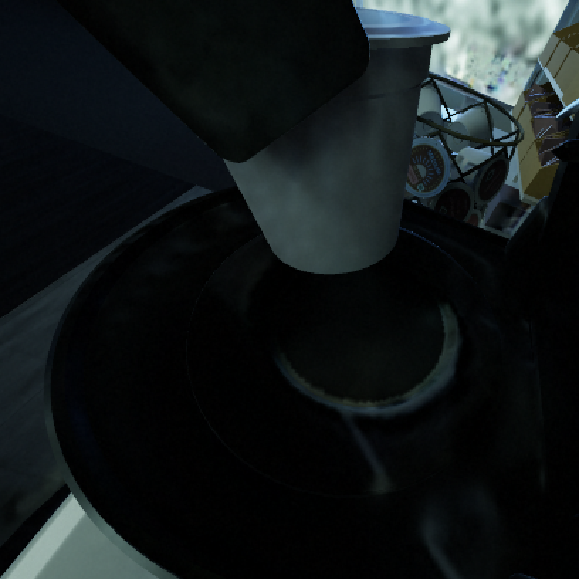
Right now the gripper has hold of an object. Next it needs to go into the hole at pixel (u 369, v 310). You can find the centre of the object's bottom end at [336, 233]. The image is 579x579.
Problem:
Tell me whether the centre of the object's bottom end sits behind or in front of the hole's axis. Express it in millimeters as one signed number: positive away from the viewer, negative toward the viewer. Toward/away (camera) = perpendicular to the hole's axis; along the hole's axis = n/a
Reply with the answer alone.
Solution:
21
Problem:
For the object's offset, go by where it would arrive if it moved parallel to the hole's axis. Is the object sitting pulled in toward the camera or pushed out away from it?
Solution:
Pushed out away from the camera, 21 mm.
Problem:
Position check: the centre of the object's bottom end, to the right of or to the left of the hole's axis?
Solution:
Left
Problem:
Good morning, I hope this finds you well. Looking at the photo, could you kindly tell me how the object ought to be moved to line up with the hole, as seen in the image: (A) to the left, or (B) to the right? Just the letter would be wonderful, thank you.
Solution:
B
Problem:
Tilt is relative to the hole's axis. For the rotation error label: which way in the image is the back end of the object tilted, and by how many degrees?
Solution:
Left, 12°
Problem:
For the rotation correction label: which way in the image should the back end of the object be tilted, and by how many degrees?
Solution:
Right, 12°
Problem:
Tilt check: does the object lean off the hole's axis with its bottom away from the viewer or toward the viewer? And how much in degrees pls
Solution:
Toward, 3°
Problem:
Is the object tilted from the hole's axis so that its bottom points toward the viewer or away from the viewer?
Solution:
Toward
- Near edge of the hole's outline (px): [358, 412]
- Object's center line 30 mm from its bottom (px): [316, 112]
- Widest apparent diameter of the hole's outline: 198 px
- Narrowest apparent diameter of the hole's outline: 166 px
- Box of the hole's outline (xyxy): [261, 243, 457, 412]
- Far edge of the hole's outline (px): [375, 245]
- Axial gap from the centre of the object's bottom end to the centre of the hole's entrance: 7 mm
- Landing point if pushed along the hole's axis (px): [334, 250]
